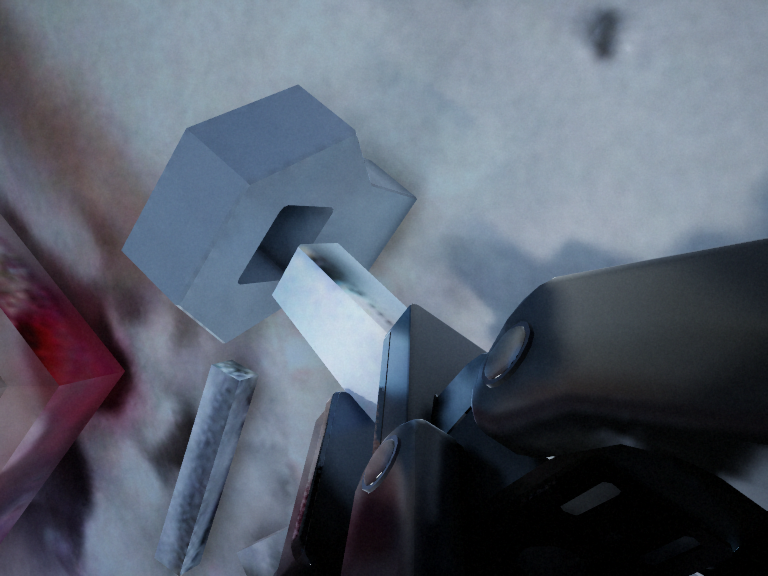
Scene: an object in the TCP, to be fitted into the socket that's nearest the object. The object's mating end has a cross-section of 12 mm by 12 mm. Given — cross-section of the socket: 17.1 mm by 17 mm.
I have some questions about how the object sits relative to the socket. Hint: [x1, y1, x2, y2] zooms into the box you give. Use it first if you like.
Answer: [130, 110, 460, 440]
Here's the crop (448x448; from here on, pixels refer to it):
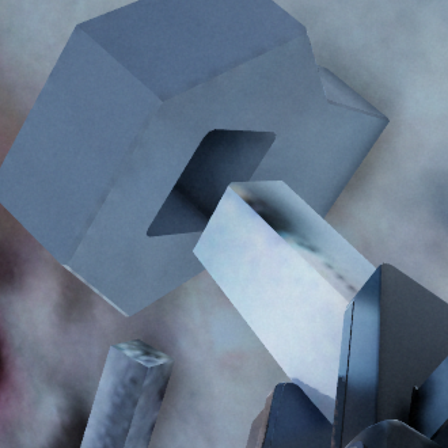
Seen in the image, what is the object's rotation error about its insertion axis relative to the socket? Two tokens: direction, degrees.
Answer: anticlockwise 4
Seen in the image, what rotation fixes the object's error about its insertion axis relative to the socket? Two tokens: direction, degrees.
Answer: clockwise 4
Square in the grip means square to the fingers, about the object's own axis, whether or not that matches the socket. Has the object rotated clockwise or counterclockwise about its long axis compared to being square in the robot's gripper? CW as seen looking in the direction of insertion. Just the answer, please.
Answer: Counterclockwise
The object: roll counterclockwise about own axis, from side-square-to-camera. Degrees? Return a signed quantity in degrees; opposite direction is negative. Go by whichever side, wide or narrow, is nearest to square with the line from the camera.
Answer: 30
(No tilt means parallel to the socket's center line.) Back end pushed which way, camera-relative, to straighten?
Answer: Away from the camera.
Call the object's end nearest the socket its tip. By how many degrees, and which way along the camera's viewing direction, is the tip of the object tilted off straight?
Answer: 3° away from the camera
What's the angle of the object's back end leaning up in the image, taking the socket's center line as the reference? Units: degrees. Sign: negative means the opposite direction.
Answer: -5
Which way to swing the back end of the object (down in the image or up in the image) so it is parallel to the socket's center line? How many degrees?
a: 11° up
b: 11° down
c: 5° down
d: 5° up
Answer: d
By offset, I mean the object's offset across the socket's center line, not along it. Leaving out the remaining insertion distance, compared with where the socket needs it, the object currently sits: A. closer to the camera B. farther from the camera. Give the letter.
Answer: A
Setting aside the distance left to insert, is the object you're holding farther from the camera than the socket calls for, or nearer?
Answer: Nearer
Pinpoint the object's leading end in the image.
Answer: (236, 212)
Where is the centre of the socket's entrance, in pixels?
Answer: (213, 183)
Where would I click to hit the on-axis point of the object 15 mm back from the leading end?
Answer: (311, 295)
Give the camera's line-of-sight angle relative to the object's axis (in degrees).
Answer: 63
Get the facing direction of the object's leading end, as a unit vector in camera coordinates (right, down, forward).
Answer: [-0.64, -0.67, 0.37]
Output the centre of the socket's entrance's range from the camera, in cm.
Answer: 13.6 cm
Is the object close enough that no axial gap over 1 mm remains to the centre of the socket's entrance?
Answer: No
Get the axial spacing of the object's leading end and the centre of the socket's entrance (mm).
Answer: 6.7
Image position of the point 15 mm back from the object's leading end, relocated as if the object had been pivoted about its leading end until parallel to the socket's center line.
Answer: (320, 289)
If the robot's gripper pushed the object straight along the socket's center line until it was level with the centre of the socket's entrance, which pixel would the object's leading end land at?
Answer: (201, 180)
